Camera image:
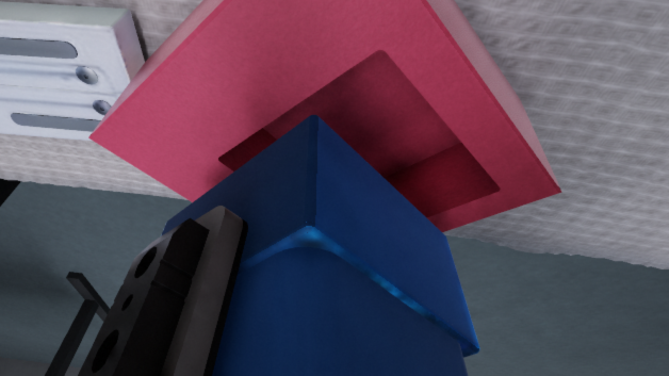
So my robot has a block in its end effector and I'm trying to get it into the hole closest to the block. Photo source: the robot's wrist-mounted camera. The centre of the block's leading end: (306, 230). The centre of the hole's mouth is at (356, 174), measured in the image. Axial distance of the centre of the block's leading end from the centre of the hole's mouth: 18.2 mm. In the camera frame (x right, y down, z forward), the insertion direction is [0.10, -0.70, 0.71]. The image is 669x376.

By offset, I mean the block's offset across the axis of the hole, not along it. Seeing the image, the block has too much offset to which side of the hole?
The left

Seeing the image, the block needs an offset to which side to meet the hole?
The right

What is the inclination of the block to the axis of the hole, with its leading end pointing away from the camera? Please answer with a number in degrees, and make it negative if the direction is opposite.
6

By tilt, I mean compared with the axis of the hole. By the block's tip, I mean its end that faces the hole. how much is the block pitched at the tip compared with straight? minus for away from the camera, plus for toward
-6°

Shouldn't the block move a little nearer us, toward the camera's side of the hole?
Yes
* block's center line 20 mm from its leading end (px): (304, 287)
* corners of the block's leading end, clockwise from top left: (164, 223), (314, 112), (448, 238), (302, 304)
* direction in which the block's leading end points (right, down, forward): [0.03, -0.63, 0.78]
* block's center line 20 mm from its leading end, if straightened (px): (298, 290)
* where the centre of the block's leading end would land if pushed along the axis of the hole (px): (312, 187)
